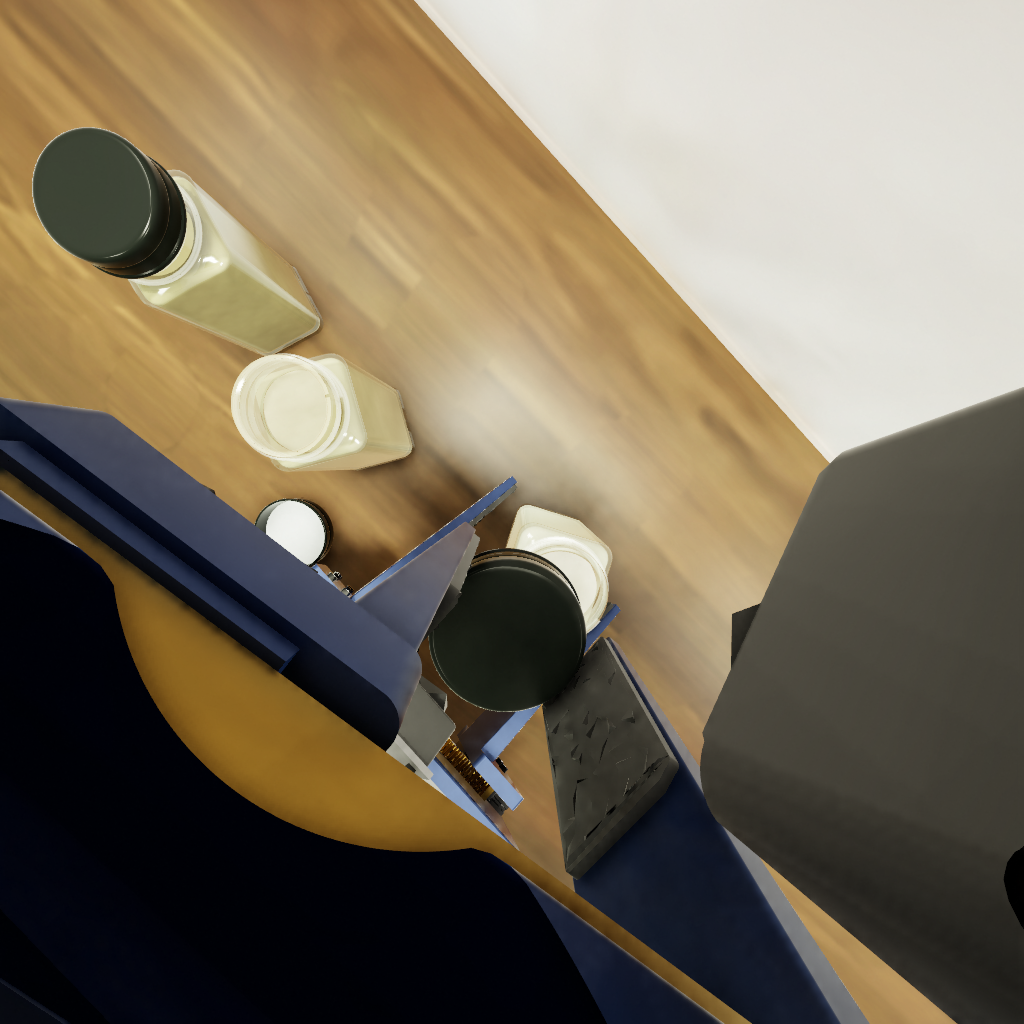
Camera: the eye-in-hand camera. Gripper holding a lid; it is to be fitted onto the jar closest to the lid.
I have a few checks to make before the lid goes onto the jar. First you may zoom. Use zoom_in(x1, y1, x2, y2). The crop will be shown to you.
zoom_in(360, 420, 700, 760)
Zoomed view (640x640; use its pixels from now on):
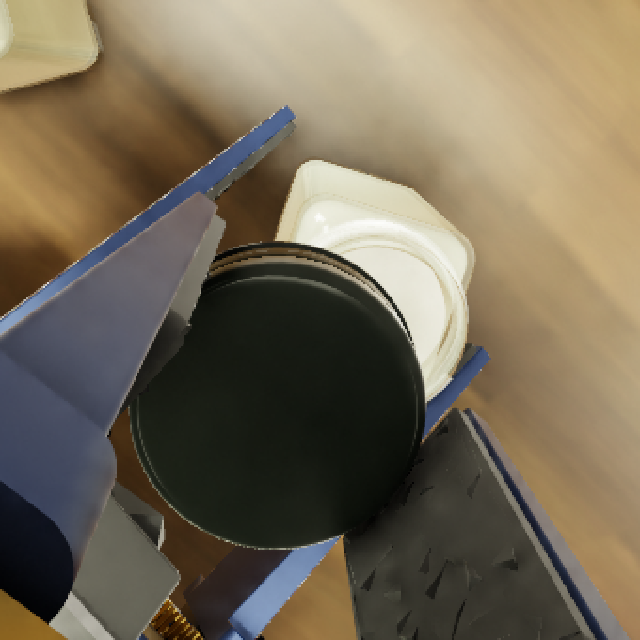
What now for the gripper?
Shift the lid 0.0175 m right and 0.0064 m away from the camera. Then push it straight on.
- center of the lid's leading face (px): (277, 378)
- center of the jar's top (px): (375, 327)
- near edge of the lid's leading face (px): (256, 241)
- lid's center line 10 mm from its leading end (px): (277, 404)
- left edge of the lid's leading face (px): (138, 398)
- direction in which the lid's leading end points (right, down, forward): [-0.01, -0.11, 0.99]
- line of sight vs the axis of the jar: 18°
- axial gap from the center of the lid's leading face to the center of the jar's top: 0.0376 m
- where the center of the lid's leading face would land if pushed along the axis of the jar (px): (281, 308)
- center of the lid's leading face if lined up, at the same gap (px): (400, 403)
